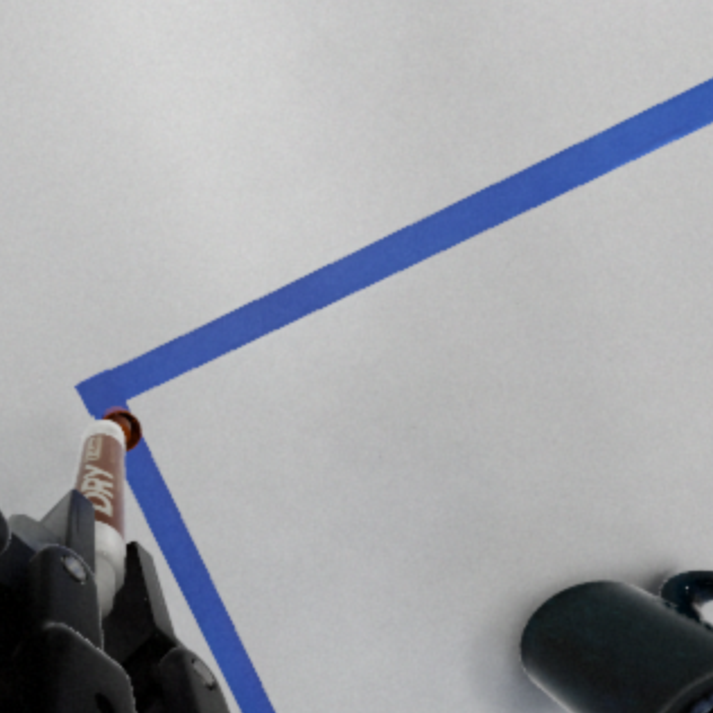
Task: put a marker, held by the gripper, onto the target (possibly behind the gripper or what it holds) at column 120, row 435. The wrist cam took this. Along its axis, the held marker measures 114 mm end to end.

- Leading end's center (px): (103, 439)
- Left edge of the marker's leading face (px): (82, 438)
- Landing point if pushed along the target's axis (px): (102, 435)
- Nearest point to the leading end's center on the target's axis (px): (122, 438)
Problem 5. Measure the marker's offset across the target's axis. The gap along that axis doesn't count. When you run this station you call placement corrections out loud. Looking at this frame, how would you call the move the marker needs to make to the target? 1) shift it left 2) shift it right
2
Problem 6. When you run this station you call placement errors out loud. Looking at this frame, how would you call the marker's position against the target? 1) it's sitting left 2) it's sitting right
1
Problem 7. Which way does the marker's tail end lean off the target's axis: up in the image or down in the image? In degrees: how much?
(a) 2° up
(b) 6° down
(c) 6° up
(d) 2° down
b
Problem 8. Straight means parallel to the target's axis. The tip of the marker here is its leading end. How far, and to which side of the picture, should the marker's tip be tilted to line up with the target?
4° to the left
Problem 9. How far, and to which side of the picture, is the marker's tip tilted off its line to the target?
4° to the right
